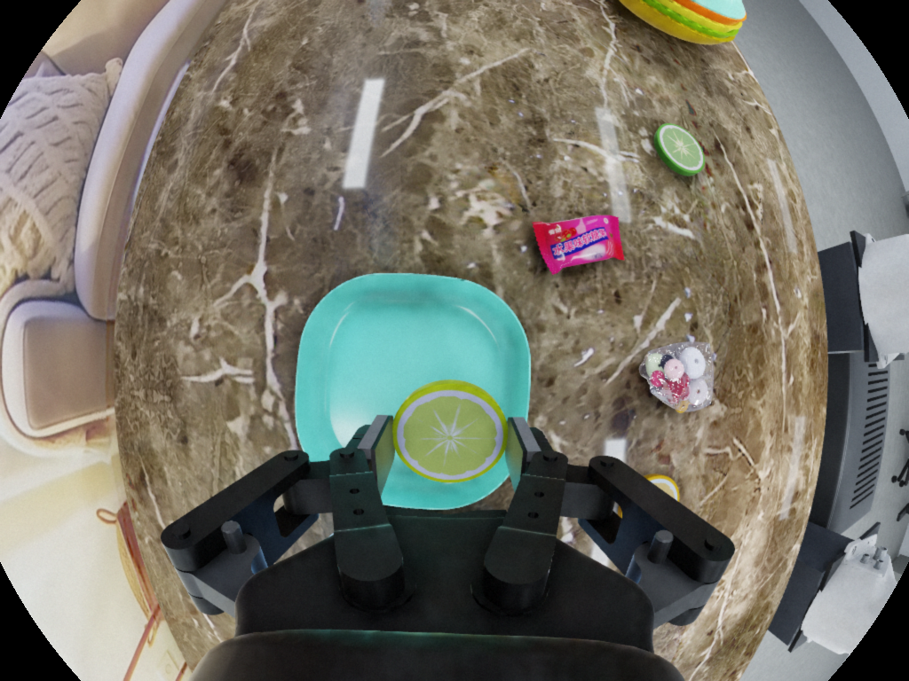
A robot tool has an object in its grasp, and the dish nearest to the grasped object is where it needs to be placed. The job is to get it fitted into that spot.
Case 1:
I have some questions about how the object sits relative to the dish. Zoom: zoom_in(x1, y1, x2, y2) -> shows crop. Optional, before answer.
zoom_in(190, 150, 660, 620)
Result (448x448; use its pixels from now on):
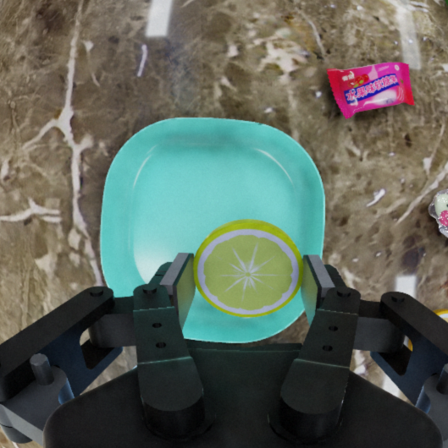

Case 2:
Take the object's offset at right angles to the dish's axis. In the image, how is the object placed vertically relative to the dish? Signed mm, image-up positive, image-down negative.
-13.1 mm

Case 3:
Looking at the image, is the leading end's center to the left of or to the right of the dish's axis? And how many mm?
right, 23.4 mm

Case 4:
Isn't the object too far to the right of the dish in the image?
Yes

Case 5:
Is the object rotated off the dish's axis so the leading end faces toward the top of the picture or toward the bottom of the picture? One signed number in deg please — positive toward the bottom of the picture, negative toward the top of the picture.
-18.9

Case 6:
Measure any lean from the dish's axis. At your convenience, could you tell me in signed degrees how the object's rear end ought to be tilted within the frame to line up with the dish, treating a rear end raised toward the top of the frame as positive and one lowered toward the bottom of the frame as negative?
+18.9°

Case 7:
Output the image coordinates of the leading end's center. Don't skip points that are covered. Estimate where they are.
(248, 266)

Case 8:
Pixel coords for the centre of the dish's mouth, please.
(207, 233)

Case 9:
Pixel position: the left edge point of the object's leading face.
(196, 265)

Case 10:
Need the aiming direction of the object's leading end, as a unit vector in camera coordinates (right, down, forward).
[0.01, -0.27, 0.96]

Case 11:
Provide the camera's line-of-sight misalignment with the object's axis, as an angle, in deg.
30.0 degrees

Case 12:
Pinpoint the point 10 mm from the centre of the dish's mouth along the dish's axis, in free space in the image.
(205, 235)

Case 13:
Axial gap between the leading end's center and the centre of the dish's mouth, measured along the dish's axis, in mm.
Unclear from nearly end-on: probably 22 to 42 mm. A look from the side would help.

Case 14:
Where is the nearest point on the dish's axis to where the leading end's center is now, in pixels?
(199, 238)

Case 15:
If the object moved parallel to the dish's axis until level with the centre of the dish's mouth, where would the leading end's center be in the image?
(248, 256)

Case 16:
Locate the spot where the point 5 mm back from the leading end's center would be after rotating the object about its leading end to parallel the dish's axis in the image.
(248, 268)
